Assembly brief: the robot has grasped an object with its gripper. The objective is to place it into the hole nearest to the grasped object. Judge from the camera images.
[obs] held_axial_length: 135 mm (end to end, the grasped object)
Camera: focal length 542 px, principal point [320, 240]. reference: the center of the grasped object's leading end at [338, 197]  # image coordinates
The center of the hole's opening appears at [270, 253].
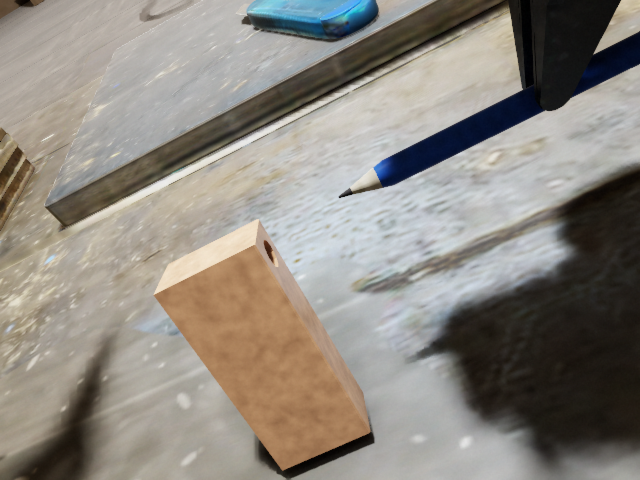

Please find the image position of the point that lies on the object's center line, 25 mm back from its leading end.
[421, 156]
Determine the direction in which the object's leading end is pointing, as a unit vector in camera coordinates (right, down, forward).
[-0.89, 0.44, 0.12]
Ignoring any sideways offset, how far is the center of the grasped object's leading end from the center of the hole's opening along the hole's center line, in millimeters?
24.1 mm
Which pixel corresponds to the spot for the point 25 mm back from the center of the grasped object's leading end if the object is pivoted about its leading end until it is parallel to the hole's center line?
[421, 155]
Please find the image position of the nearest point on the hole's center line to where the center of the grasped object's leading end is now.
[347, 215]
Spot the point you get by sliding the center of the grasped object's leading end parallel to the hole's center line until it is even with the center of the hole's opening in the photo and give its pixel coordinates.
[262, 235]
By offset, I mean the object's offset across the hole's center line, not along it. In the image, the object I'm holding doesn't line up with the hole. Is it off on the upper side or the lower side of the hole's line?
upper
